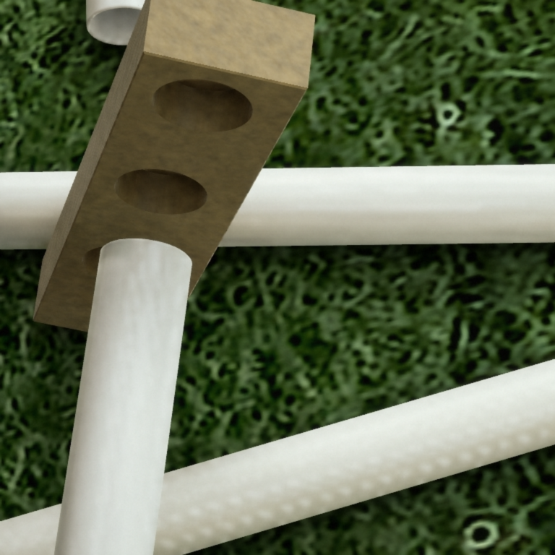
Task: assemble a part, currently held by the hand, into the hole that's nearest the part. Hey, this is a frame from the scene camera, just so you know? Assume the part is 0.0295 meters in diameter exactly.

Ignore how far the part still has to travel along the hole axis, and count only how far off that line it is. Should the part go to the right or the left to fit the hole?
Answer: It should go to the right.
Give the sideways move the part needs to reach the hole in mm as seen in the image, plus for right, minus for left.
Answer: +2 mm
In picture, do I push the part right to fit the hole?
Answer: Yes
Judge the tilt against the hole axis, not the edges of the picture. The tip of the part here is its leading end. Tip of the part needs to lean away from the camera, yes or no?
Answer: Yes
